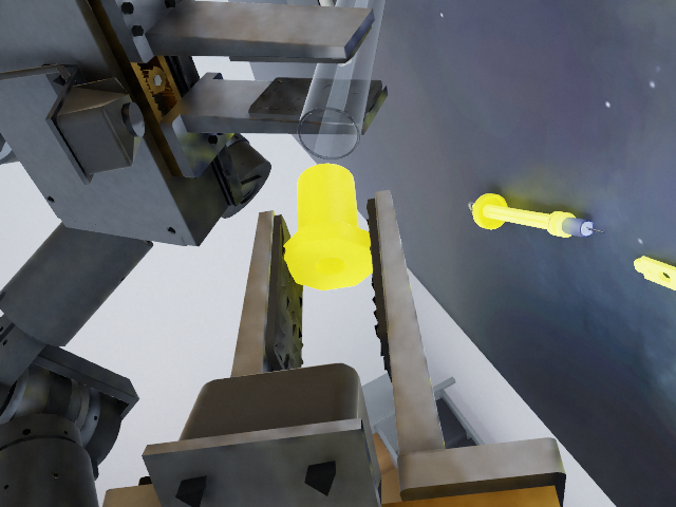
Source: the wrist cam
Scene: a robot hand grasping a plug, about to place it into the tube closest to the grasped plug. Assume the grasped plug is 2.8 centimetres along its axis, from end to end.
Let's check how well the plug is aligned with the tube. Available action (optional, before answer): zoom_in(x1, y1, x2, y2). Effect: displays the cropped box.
zoom_in(200, 40, 470, 310)
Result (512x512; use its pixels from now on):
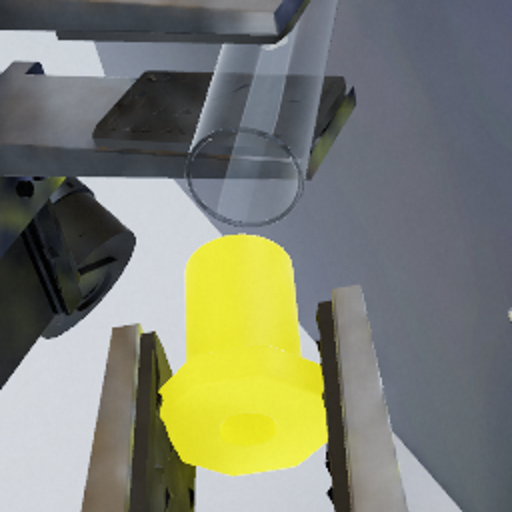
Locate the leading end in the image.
(238, 269)
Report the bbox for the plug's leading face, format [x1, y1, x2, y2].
[185, 232, 292, 303]
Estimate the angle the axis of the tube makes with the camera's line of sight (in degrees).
36
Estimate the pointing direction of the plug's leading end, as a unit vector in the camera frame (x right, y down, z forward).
[-0.06, -0.82, 0.57]
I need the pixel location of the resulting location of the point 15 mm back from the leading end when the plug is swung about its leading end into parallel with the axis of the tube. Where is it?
(222, 337)
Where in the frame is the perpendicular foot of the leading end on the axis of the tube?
(226, 251)
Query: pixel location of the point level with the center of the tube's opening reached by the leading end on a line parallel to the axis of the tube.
(255, 198)
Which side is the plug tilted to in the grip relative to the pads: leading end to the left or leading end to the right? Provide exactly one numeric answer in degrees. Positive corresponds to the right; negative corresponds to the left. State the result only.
0
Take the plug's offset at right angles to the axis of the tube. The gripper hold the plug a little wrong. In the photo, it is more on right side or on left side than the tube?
Right side
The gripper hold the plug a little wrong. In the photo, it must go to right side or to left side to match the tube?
Left side
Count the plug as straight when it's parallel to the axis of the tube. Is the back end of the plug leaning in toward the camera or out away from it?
away
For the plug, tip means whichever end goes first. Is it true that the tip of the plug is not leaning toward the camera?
No
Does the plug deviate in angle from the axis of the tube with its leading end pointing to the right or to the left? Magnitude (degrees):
13° left
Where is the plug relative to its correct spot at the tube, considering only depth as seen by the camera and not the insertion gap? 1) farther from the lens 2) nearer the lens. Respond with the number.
1
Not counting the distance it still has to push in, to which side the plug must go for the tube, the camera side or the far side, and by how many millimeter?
To the camera side, 2.8 mm.
